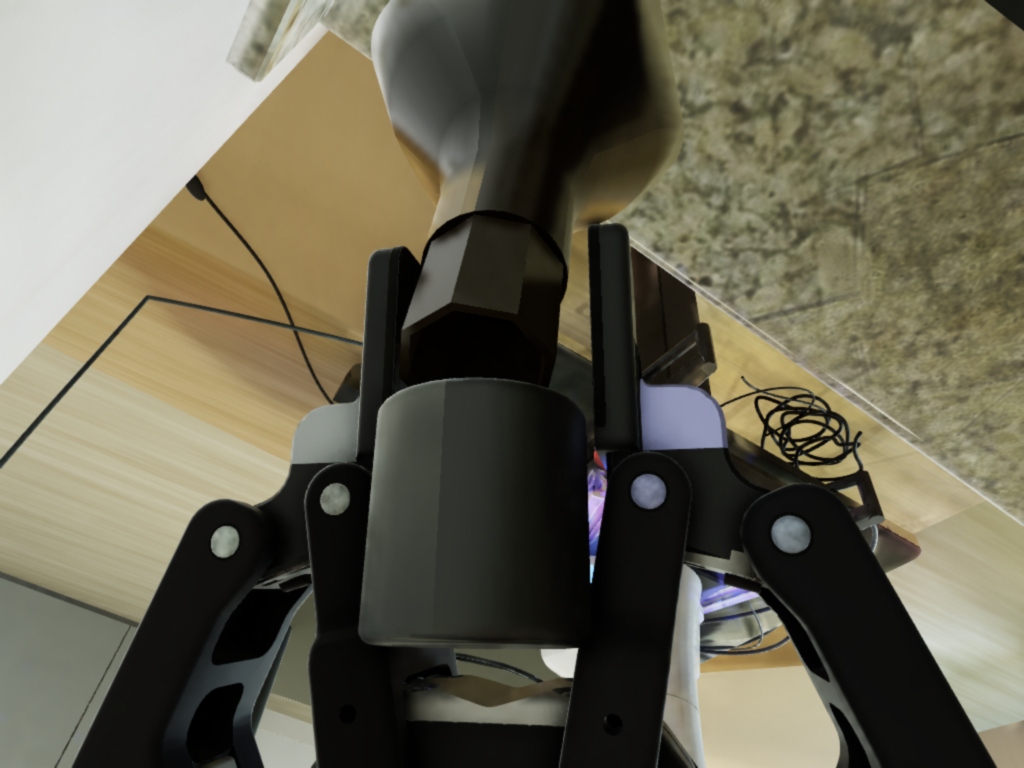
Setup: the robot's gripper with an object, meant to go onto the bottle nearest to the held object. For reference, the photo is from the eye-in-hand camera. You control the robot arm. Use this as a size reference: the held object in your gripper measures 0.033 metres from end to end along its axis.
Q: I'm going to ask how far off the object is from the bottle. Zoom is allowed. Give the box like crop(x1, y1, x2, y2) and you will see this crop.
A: crop(140, 240, 640, 740)
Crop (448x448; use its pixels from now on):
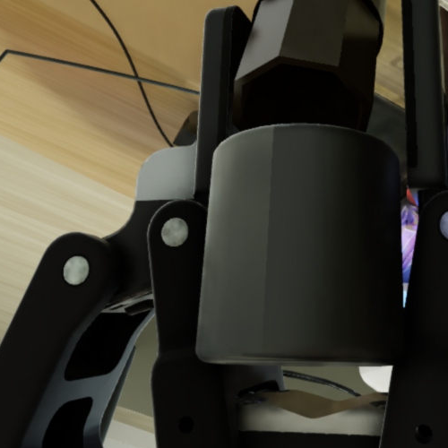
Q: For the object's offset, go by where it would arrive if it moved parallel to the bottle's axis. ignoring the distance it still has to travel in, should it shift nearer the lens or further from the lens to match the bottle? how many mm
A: nearer the lens, 1.9 mm
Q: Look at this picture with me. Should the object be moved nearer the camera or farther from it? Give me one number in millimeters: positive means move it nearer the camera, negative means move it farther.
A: +1.9 mm
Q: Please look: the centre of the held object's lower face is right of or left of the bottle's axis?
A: right
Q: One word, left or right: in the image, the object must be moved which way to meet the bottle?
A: left
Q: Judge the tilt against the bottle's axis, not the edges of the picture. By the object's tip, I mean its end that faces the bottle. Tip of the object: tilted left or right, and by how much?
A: Left by 8°
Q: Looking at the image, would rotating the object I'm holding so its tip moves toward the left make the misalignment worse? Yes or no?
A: Yes
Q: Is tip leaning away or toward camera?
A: toward
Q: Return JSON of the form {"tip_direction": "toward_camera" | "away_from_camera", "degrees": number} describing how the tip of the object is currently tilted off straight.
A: {"tip_direction": "toward_camera", "degrees": 24}
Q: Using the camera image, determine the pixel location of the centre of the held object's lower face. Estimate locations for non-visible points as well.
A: x=306, y=154
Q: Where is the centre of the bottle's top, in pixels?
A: x=300, y=114
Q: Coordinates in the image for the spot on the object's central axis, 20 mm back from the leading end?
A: x=303, y=275
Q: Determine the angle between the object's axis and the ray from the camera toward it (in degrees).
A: 70
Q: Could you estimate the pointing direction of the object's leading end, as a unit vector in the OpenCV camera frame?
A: [0.01, -0.93, 0.37]
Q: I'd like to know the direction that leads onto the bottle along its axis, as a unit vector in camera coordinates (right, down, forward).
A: [0.10, -0.68, 0.73]
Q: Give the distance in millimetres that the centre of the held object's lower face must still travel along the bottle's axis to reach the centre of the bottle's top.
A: 7.6 mm
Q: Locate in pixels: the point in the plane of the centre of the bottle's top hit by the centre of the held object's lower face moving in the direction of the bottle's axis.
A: x=312, y=124
